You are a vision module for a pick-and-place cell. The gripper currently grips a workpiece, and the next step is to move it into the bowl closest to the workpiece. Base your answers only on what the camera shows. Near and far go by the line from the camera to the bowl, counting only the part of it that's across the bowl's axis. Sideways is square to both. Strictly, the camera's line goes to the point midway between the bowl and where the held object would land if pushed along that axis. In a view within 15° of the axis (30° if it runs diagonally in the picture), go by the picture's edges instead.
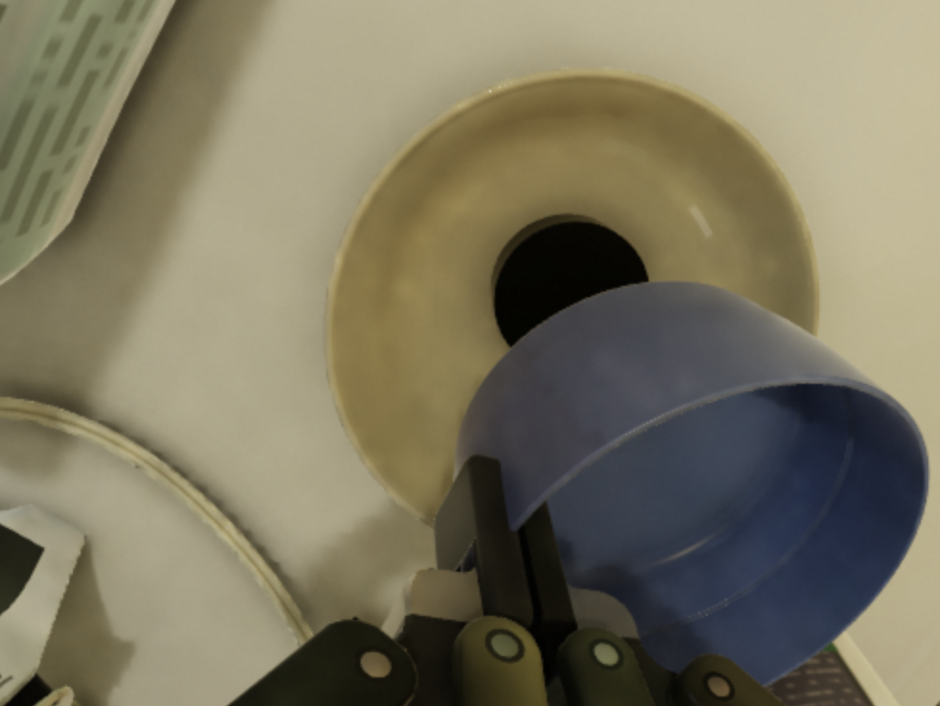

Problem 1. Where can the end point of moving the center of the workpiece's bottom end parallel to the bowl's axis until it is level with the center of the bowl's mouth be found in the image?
(620, 413)
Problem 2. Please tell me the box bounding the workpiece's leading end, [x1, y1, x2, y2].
[454, 278, 796, 568]
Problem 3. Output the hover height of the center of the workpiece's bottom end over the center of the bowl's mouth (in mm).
17.6
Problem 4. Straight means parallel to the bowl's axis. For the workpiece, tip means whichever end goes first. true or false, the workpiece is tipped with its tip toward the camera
true
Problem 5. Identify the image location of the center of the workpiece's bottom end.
(637, 442)
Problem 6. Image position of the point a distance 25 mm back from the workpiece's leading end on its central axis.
(675, 504)
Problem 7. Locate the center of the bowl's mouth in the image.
(588, 340)
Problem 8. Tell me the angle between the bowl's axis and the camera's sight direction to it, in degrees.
23
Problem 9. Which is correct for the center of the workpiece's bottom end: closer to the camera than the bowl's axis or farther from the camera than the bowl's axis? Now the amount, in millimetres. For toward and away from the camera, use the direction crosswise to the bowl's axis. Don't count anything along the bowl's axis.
23.8 mm farther
